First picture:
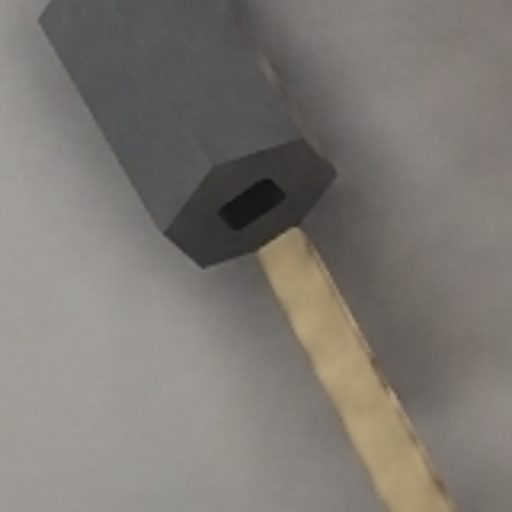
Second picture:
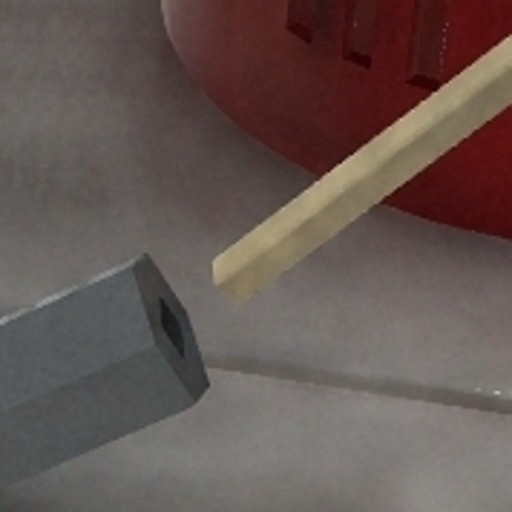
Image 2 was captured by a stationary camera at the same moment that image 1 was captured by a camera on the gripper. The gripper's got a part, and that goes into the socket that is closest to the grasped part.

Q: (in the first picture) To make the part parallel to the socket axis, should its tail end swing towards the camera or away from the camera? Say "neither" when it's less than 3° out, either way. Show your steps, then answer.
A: If it were straight, the part would be seen about 60° from end-on
It's seen about 45° from end-on
Its tail end leans 60 - 45 = 15° towards the camera, so its leading end points away from the camera
=> away
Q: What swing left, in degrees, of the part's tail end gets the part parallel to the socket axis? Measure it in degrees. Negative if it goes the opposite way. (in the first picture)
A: -2
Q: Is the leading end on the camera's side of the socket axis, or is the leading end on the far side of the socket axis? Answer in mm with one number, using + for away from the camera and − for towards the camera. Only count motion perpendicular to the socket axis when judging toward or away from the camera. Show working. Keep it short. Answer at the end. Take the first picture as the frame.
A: The first picture: leading end at (285, 251), socket at (251, 204)
The second picture: leading end at (226, 282), socket at (171, 327)
Let g be the gap along the axis, d the offset away from the first picture's camera, and s the offset to the right in the first picture
s ≈ 0.4 mm
In the first picture it looks 4.9 mm out along the axis: 0.85 g + 0.53 d = 4.9
In the second picture it looks -1.9 mm across the axis (down is positive): 0.88 d - 0.47 s = -1.9
Solving: g = 7.0 mm, d = -1.9 mm
=> -1.9
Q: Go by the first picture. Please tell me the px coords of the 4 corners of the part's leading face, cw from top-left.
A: (253, 253), (296, 224), (317, 249), (274, 278)
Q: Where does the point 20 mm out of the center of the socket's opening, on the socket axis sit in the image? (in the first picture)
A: (357, 380)
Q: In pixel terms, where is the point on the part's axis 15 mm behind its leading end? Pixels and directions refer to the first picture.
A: (346, 367)
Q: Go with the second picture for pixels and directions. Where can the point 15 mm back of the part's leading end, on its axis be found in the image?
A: (343, 194)
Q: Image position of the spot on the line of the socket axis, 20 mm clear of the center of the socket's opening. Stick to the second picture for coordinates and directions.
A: (356, 246)
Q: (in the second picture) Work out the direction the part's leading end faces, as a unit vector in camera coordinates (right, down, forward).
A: [-0.76, 0.56, 0.32]
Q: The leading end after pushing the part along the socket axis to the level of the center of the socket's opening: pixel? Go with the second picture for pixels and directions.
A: (162, 310)
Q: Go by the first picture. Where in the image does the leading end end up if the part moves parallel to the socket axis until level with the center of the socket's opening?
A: (249, 192)
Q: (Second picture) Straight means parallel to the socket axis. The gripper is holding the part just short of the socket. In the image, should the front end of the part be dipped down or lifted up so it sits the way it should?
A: up
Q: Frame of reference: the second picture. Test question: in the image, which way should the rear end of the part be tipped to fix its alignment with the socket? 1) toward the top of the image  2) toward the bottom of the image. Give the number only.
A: 2
